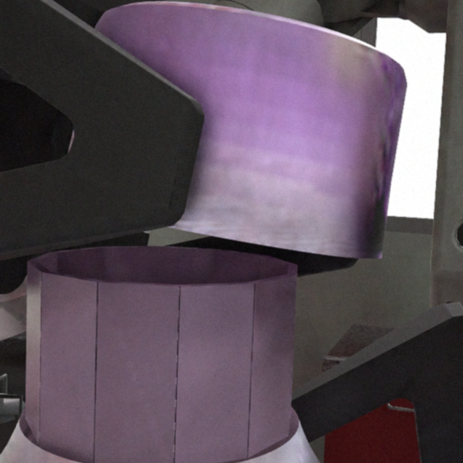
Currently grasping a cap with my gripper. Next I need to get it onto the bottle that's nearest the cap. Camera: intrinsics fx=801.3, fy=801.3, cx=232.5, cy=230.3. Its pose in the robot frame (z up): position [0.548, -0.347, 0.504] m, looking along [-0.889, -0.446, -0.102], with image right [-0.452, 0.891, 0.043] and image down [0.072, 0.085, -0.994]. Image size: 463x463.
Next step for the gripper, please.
Tilt the cap's rear end 8° to the left and 3° toward the viewer, pivoting on its bottom. Shift the cap 8 mm to the left and 6 mm away from the viewer. Then guide it straight on.
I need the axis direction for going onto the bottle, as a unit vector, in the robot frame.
[0.00, 0.00, -1.00]
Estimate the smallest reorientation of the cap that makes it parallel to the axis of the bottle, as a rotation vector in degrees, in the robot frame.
[6, 7, 0]
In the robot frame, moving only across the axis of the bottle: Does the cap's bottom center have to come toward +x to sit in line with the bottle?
no
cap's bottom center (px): (219, 229)
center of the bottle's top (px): (165, 262)
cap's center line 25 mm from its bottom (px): (250, 65)
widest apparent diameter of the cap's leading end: 330 px
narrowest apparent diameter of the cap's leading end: 15 px
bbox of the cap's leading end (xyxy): [56, 199, 380, 262]
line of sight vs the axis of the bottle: 82°
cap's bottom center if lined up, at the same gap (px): (166, 224)
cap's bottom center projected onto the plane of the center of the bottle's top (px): (217, 269)
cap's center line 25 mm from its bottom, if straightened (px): (226, 61)
